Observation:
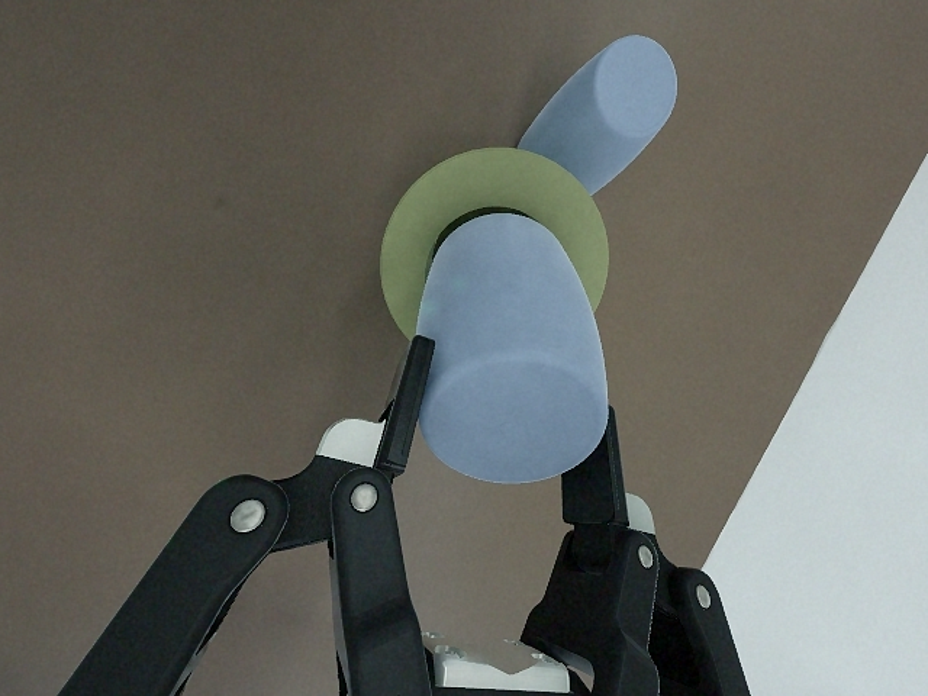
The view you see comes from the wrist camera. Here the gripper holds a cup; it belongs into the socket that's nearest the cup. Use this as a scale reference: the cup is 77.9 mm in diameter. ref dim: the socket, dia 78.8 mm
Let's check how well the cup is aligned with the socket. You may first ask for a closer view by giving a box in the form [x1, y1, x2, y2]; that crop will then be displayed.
[370, 70, 780, 480]
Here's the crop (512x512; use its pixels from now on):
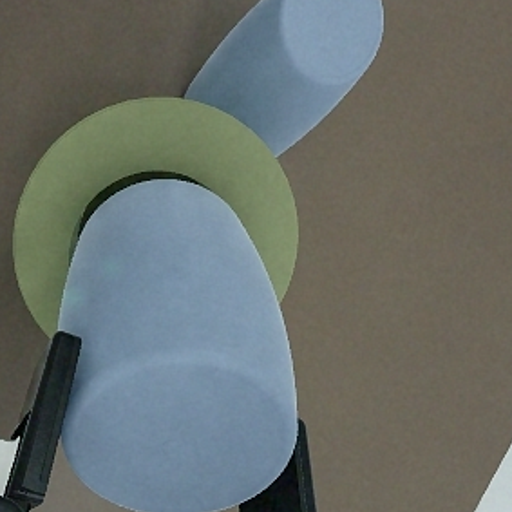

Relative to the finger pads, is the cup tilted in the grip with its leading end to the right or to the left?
Right

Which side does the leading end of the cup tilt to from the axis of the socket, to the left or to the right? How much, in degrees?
Right, 3°

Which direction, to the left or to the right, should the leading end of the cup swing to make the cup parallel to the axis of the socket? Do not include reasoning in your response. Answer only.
Left

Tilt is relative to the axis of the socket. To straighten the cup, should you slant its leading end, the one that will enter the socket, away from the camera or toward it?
away

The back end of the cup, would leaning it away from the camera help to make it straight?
No

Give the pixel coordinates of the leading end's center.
(160, 271)

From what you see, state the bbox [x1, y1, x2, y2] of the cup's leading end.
[75, 179, 249, 344]

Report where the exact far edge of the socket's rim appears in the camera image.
(170, 337)

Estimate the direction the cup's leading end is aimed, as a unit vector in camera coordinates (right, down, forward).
[0.06, -0.55, 0.84]

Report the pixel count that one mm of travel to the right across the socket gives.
2.2

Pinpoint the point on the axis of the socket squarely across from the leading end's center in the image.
(154, 267)

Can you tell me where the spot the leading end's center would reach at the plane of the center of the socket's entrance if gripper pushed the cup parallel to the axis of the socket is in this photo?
(159, 267)

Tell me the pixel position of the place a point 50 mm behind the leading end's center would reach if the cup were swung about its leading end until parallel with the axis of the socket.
(171, 314)
